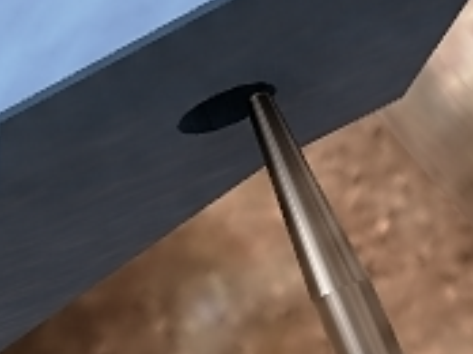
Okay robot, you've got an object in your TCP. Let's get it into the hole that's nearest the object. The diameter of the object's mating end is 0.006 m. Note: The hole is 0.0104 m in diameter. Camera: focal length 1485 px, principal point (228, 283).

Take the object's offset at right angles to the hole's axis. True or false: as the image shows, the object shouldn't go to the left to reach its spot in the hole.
False

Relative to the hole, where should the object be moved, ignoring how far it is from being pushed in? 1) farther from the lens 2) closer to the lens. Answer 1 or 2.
1

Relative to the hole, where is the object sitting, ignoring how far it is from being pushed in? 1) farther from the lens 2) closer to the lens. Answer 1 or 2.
2
